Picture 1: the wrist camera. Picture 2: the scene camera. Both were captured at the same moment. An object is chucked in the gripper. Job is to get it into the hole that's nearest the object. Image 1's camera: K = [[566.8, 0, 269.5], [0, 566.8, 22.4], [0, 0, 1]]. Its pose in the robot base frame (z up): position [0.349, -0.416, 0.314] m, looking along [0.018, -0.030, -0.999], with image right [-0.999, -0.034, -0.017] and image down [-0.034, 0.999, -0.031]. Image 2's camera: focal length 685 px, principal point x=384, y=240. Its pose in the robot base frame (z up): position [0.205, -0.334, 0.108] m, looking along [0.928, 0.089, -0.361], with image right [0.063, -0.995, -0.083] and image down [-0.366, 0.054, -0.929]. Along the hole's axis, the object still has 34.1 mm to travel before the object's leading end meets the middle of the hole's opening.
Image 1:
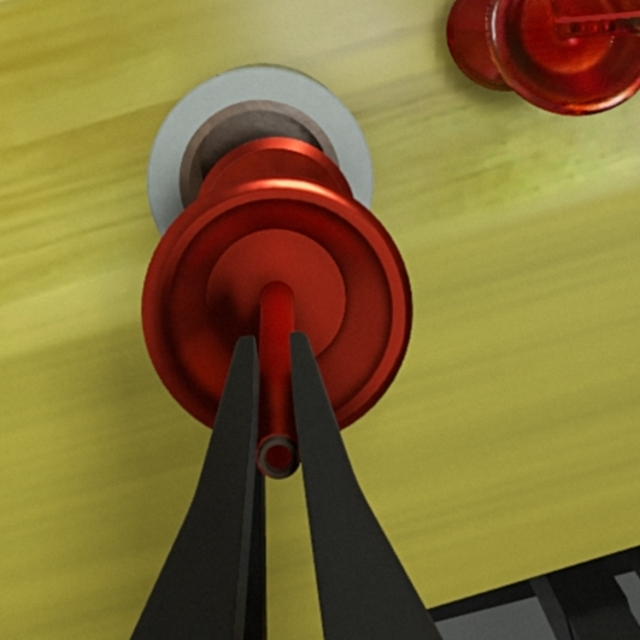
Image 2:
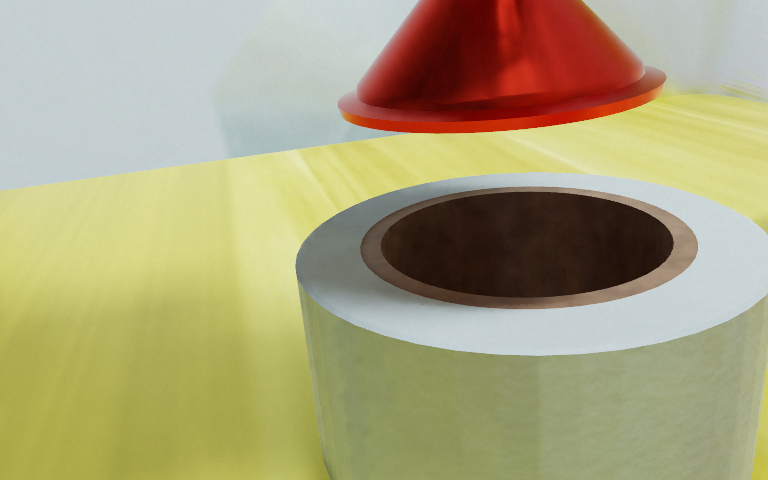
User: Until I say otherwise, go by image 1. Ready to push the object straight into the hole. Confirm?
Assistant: No. Shift the object 7.6 mm to the left and 6.0 mm toward the top of the picture. Then slide it straight in.
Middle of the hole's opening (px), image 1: x=259, y=181
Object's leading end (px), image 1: x=275, y=217
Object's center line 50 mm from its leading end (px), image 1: x=276, y=270
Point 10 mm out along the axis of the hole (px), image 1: x=259, y=186
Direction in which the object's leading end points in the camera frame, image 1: [0.01, 0.01, 1.00]
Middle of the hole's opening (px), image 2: x=521, y=234
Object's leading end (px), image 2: x=495, y=94
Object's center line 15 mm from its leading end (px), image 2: x=492, y=18
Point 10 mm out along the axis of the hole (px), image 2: x=520, y=193
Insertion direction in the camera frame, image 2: [0.08, 0.93, 0.36]
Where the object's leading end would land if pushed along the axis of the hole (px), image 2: x=499, y=248
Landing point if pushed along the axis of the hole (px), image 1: x=276, y=194
